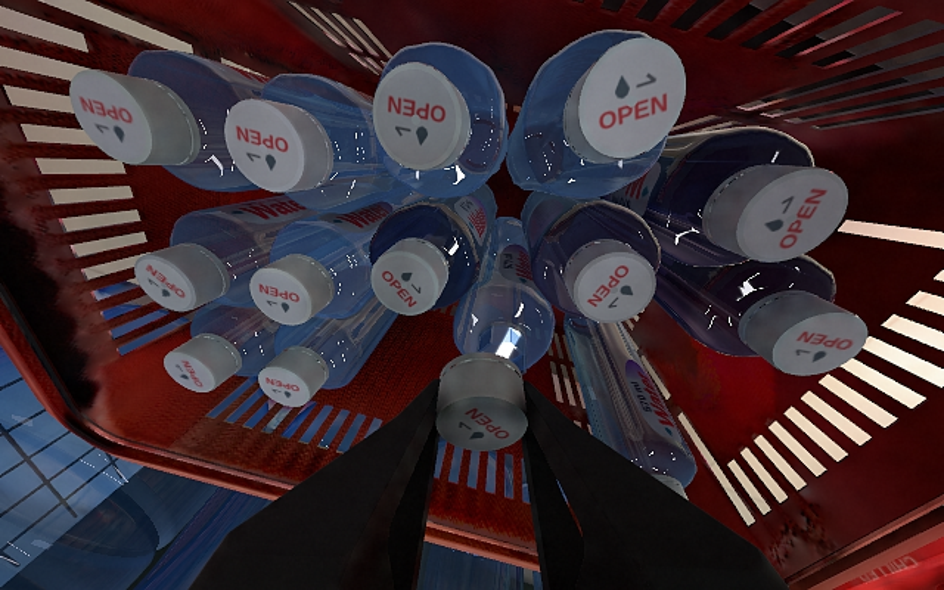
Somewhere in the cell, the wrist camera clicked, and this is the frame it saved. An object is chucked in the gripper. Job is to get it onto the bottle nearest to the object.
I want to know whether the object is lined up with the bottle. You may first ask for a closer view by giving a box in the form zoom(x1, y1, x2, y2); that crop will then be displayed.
zoom(400, 250, 620, 470)
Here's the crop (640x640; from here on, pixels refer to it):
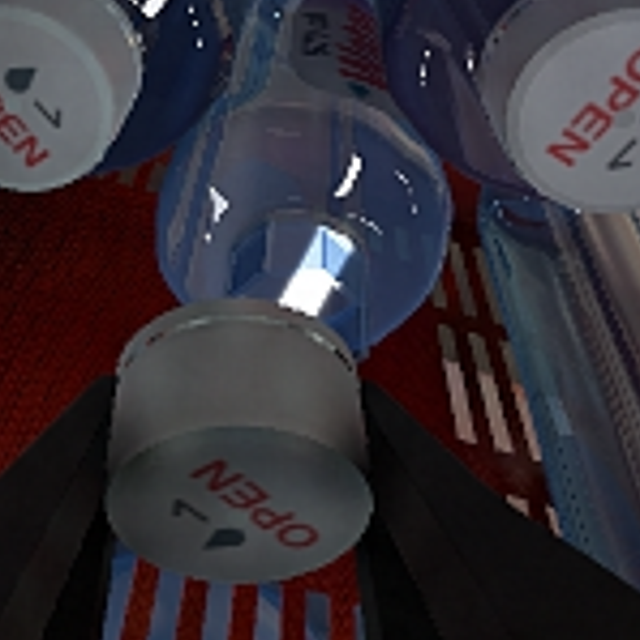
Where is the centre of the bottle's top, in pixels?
(295, 329)
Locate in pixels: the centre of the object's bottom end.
(236, 382)
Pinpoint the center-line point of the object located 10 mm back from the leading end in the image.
(237, 445)
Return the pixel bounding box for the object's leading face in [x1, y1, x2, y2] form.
[117, 294, 355, 456]
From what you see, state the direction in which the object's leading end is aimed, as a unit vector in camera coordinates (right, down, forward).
[0.01, -0.54, 0.84]
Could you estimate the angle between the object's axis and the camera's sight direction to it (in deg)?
49
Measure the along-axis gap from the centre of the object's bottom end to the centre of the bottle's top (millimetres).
26.9
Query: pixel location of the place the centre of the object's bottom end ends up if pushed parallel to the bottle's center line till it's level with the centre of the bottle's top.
(251, 266)
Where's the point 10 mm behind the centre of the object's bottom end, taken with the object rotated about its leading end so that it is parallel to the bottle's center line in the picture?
(228, 439)
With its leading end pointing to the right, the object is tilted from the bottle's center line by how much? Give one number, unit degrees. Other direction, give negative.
-6
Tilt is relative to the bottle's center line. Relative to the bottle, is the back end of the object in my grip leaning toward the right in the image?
Yes
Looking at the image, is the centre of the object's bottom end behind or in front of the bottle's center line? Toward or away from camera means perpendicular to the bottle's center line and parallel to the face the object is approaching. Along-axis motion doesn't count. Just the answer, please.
in front
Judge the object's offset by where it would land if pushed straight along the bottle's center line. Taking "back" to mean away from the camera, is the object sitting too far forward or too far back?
too far forward
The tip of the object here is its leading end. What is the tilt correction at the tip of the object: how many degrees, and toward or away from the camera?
6° away from the camera
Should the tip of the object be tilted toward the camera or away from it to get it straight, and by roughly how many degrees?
Away from the camera, 6°
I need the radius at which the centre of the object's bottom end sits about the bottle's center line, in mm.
14.7
